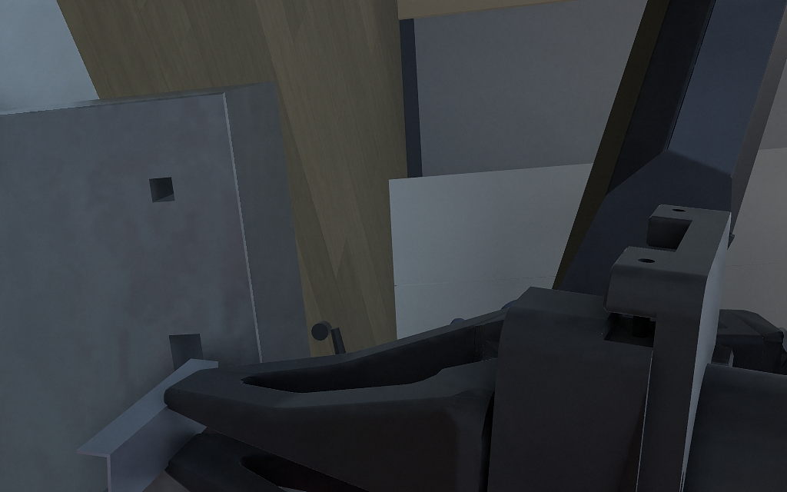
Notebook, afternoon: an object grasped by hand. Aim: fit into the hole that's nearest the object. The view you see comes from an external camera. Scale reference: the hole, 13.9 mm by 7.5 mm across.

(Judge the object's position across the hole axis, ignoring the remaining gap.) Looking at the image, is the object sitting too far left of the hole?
No
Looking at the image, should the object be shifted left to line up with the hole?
Yes
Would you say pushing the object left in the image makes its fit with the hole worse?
No
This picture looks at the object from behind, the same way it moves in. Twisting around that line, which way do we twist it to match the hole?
Counterclockwise.
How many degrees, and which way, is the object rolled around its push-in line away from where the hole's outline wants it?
8° clockwise.
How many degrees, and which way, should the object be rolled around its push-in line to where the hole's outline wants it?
8° counterclockwise.
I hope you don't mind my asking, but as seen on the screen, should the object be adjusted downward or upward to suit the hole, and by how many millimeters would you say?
Upward, 3.7 mm
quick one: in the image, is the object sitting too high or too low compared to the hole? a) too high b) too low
b
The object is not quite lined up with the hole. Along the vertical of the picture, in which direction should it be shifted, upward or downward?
Upward
